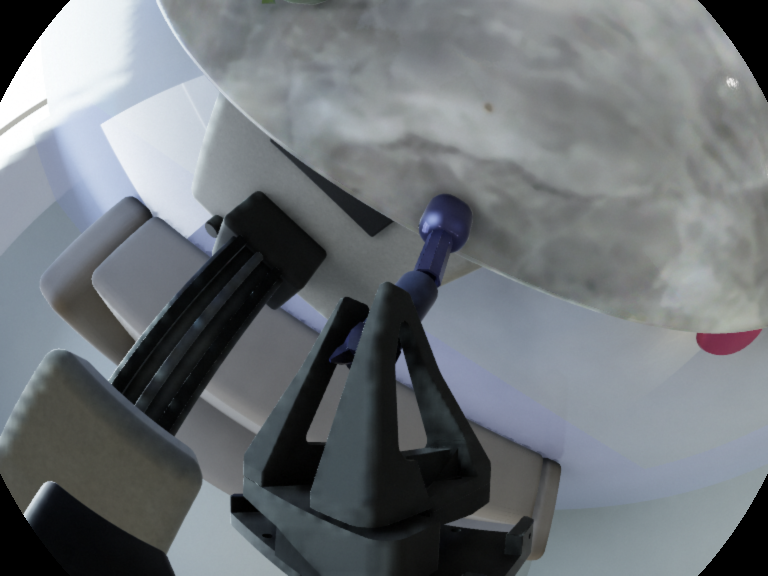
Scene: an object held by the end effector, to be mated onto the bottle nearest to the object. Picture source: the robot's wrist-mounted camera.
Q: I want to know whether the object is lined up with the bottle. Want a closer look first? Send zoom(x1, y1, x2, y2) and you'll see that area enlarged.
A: zoom(380, 230, 480, 330)
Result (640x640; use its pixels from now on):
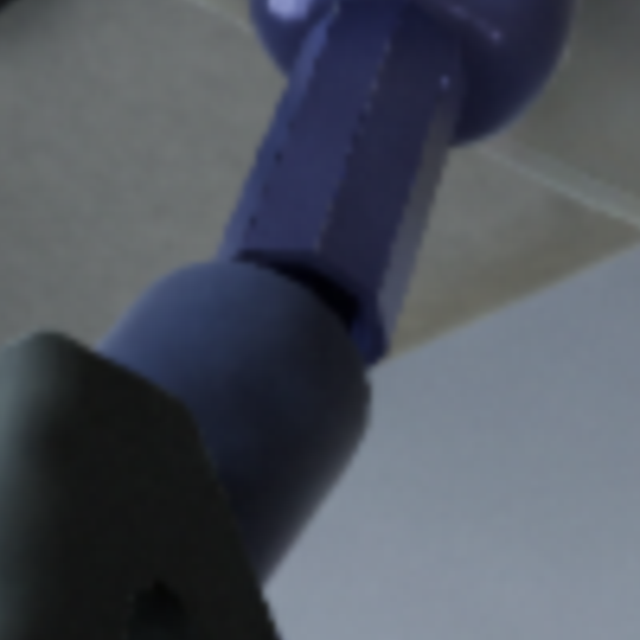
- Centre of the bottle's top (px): [293, 321]
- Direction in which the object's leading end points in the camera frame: [0.47, -0.49, 0.74]
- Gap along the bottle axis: 9.8 mm

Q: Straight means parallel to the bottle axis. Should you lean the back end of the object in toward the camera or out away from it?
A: away

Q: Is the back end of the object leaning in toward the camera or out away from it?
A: toward

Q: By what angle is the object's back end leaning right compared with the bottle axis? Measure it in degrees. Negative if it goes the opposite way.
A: -9

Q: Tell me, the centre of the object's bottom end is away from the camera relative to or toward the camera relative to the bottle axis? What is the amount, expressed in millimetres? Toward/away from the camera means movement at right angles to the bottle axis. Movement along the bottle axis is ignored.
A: Toward, 2.4 mm

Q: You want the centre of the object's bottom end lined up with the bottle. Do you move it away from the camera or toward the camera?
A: Away
